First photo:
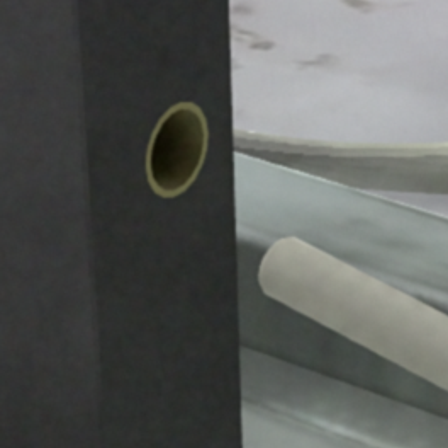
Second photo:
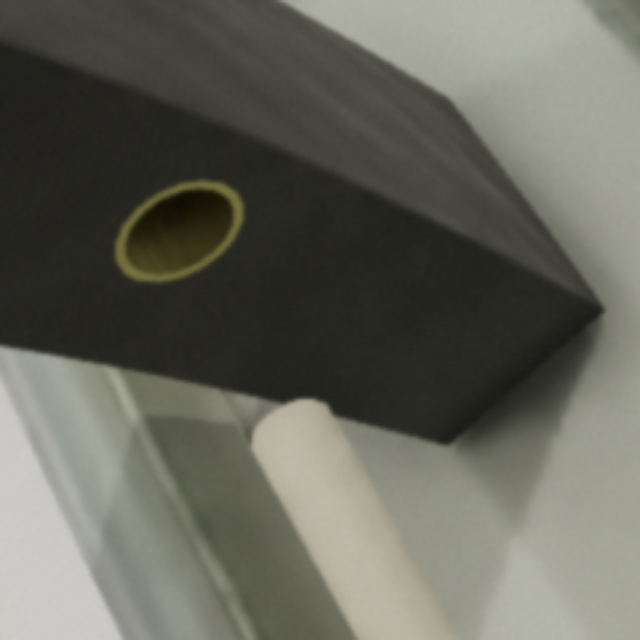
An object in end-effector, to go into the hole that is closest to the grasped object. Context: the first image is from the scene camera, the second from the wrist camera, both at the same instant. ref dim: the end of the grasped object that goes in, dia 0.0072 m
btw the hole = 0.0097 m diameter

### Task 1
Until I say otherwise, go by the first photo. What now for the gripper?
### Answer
Tilt the object's tail end 8 degrees up in the image, pivoting on its leading end. Shift the object 8.8 mm up in the image. Then guide it straight in.
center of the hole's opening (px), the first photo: [177, 149]
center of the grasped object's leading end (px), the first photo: [277, 264]
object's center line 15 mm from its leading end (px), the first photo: [380, 318]
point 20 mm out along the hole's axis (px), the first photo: [316, 193]
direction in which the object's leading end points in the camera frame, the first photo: [-0.77, -0.40, 0.49]
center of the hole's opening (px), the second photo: [179, 232]
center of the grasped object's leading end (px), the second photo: [286, 422]
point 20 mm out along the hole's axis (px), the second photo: [269, 391]
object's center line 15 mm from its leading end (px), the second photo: [367, 564]
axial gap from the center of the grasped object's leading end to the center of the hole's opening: 17.6 mm
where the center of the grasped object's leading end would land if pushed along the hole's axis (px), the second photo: [211, 287]
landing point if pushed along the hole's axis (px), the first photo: [156, 223]
